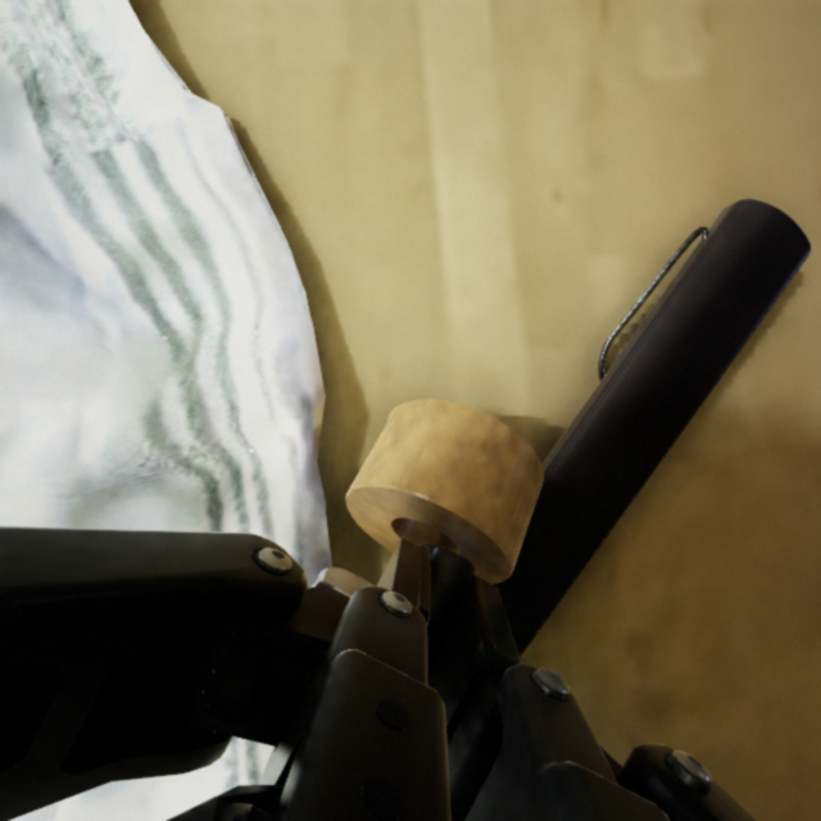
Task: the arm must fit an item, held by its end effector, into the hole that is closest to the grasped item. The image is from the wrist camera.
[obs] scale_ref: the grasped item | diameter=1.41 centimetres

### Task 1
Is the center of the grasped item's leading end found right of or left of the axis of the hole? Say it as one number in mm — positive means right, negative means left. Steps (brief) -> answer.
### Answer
Leading end at (449, 554), hole at (424, 538)
Gap along the axis ≈ 1.9 mm
Pushed straight in, it lands at (452, 547)
Its miss has a component of 28.8 px right
Scale that way ≈ 4.23 px/mm
Offset = 28.8 / 4.23 = 6.8 mm
Final answer: +6.8
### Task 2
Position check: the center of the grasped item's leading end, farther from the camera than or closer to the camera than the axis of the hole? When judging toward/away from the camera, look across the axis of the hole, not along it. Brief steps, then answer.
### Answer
Leading end at (449, 554), hole at (424, 538)
Gap along the axis ≈ 1.9 mm
Pushed straight in, it lands at (452, 547)
Its miss has a component of 4.6 px closer to the camera
Scale that way ≈ 1.5 px/mm
Offset = 4.6 / 1.5 = 3.1 mm
Final answer: Closer
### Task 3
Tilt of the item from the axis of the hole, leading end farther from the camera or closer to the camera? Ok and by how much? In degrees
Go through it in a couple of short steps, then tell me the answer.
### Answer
Leading end at (449, 554)
10 mm back along its center line: (432, 594)
If it were straight, that would be at (433, 593)
The difference has a component of 1.5 px farther from the camera
At about 1.25 px/mm, that's 1.5 / 1.25 = 1.2 mm
Its rear end leans asin(1.2 / 10) = 7° that way, so its leading end points closer to the camera
Final answer: Closer, 7°
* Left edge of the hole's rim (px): (391, 522)
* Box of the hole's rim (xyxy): [391, 518, 459, 558]
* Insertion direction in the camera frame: [0.41, -0.74, 0.53]
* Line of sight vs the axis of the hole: 70°
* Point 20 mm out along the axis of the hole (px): (389, 617)
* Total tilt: 7°
